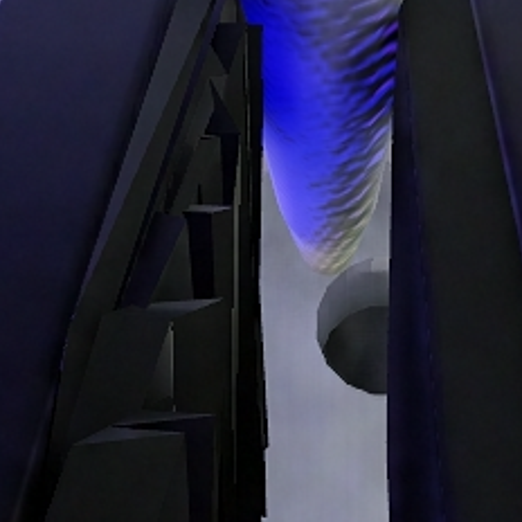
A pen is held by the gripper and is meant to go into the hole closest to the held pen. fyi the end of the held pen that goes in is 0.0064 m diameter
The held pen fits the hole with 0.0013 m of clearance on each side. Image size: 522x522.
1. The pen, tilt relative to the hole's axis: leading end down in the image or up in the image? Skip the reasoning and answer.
Down
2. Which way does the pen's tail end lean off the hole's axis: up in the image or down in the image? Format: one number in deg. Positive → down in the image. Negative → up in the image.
-8
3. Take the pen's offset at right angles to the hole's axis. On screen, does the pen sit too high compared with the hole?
Yes
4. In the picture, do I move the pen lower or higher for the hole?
Move it lower in the picture.
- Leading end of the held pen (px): (328,254)
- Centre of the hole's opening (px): (386,325)
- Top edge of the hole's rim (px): (386,255)
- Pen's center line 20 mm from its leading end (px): (326,115)
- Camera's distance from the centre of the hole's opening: 10.9 cm
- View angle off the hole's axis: 11°
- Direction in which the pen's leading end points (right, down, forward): [-0.03, 0.39, 0.92]
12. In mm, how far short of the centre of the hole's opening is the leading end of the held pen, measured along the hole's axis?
Hard to tell from nearly end-on: about 0 to 7 mm. A look from the side would settle it.
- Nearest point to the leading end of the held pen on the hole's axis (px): (387,313)
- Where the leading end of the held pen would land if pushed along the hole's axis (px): (329,268)
